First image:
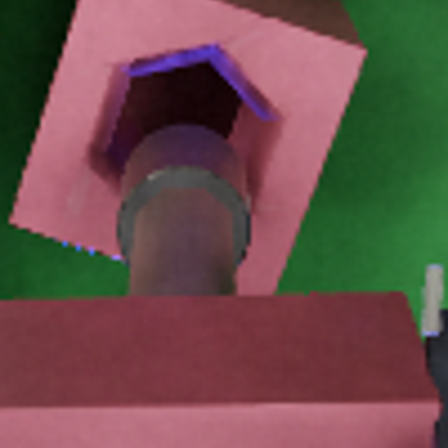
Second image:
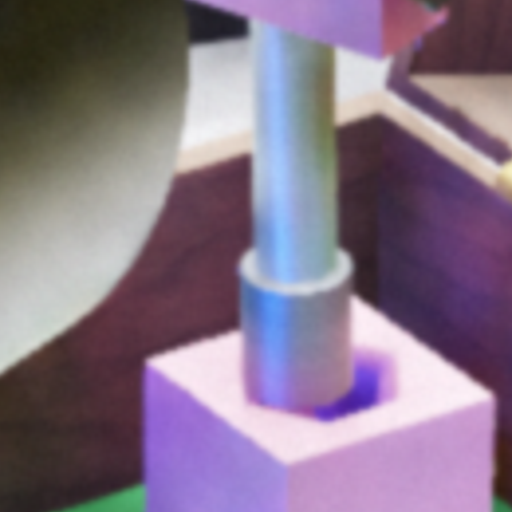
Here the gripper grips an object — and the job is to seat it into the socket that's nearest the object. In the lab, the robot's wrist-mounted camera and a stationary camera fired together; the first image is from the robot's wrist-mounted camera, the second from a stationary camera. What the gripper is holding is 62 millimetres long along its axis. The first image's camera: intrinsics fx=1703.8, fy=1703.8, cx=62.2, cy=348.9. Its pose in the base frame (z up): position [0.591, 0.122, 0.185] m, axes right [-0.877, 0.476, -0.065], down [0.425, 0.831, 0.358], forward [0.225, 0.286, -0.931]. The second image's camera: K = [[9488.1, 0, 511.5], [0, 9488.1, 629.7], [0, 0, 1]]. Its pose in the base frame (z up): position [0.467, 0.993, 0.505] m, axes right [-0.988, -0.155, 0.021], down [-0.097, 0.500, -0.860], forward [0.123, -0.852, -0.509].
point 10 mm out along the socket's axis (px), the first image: [183, 168]
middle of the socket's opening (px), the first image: [183, 140]
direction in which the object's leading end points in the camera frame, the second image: [0.00, 0.85, 0.52]
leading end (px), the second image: [297, 382]
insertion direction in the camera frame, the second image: [-0.02, 0.86, 0.51]

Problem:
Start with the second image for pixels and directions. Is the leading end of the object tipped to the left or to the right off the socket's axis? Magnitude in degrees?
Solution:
right, 1 degree
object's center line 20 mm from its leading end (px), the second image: [295, 211]
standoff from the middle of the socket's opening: 1 mm
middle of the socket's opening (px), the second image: [319, 377]
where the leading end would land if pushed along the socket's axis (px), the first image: [184, 180]
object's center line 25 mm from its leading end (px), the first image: [183, 277]
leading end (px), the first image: [184, 183]

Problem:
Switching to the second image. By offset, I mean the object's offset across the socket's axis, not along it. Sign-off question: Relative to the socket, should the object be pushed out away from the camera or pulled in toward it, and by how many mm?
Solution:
Out away from the camera, 3 mm

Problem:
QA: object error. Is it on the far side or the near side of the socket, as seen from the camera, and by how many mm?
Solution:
Near side, 3 mm
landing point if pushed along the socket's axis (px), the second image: [297, 391]

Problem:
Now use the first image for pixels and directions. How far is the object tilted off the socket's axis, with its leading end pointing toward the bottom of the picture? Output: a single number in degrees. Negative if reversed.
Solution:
-2
